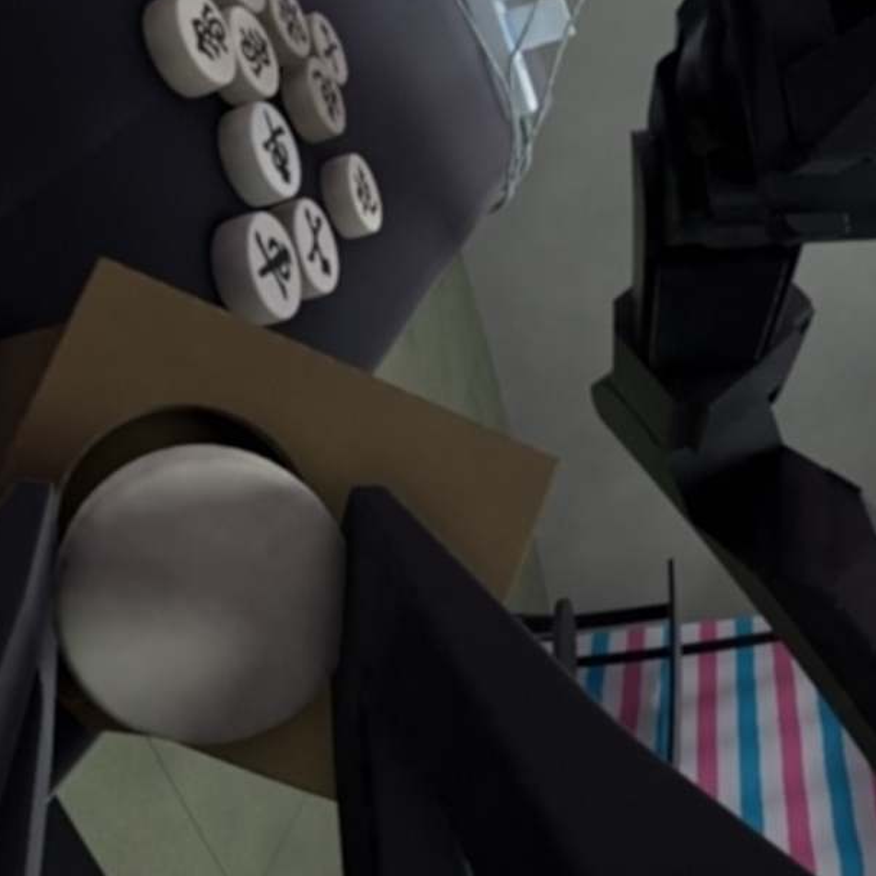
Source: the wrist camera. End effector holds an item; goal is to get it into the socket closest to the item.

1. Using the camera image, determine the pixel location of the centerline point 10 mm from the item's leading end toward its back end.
(205, 607)

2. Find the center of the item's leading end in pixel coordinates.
(198, 578)

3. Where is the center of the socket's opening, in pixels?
(182, 536)

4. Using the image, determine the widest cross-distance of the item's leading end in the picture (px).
272 px

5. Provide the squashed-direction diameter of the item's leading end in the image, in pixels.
257 px

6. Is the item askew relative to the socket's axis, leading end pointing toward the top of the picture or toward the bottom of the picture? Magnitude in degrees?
up, 8 degrees

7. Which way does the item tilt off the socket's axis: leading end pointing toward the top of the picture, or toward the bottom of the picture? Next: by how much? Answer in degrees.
up, 8 degrees

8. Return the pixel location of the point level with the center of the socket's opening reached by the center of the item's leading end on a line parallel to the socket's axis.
(195, 573)

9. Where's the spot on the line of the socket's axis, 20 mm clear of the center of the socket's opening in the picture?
(189, 553)

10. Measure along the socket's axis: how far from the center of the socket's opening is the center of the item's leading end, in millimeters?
Can't tell exactly from nearly end-on: about 0 to 7 mm. A look from the side would settle it.

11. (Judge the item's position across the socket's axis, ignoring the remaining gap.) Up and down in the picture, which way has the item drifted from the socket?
Down

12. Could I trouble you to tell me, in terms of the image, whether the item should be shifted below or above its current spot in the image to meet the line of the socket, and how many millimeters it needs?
Above, 3.8 mm

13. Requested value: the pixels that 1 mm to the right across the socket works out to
9.9

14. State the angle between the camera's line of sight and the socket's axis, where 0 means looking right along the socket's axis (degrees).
4 degrees
